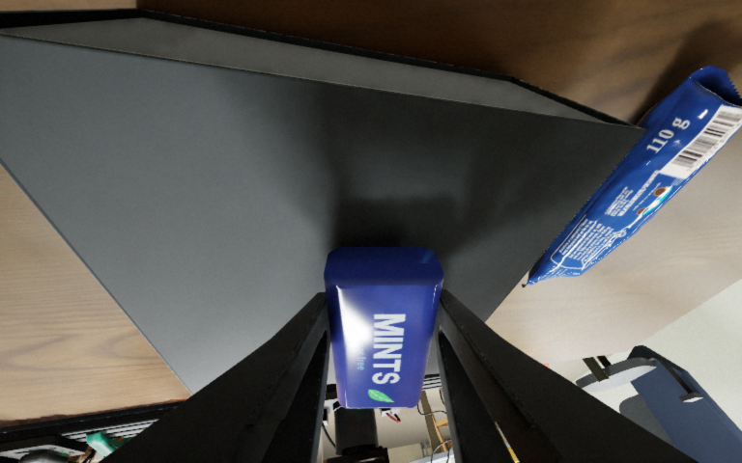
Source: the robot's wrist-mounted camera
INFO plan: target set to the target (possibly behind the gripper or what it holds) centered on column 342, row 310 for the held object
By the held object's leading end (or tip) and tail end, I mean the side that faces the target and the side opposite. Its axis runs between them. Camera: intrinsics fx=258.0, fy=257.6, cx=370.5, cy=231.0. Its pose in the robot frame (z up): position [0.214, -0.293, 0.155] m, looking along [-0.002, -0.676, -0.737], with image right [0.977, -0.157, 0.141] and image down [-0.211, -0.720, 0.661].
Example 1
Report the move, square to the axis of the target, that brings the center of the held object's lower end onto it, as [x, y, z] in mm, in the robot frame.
[-18.1, -5.9, 0.0]

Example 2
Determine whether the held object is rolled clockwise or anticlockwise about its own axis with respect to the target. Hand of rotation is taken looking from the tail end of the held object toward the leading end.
Anticlockwise

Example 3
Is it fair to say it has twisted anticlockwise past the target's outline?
Yes

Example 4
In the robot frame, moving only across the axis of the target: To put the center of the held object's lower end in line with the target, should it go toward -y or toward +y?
-y

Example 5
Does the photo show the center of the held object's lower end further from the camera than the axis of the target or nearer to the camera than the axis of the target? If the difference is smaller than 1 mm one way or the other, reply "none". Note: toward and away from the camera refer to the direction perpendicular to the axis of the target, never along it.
Nearer

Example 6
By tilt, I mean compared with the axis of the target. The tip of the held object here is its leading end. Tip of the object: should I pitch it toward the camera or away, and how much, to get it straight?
Toward, 12°

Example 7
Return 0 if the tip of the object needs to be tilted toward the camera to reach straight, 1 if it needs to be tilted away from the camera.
0

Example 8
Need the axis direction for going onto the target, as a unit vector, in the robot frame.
[0.00, 0.00, -1.00]

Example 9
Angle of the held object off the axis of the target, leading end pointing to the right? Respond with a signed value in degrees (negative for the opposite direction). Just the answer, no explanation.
+7

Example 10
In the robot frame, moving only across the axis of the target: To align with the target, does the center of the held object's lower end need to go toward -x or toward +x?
-x
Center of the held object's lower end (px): x=379, y=315
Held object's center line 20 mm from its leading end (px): x=381, y=355
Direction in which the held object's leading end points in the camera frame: [-0.01, -0.51, 0.86]
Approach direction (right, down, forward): [-0.14, -0.66, 0.74]
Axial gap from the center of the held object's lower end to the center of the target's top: 0.0103 m
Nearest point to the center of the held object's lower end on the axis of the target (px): x=343, y=329
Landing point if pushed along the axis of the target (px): x=375, y=296
